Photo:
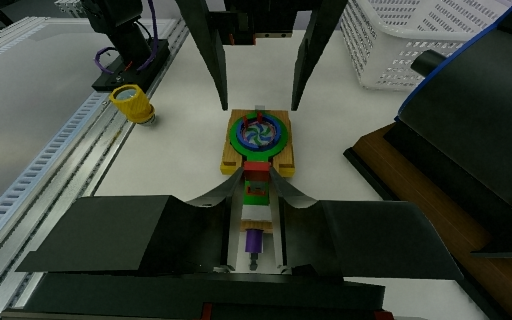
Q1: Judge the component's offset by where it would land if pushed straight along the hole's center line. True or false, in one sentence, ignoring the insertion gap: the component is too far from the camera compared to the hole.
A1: False, it is not too far from the camera.
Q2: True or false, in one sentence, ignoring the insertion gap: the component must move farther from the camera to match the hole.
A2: True, it must move farther from the camera.
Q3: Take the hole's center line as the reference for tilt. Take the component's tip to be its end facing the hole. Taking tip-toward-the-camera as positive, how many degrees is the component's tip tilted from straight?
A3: 3 degrees
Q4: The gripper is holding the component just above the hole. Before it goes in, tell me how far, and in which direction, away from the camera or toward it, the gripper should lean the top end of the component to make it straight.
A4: 3 degrees, toward the camera
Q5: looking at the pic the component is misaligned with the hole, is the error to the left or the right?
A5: to the right
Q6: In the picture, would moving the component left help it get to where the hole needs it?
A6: Yes
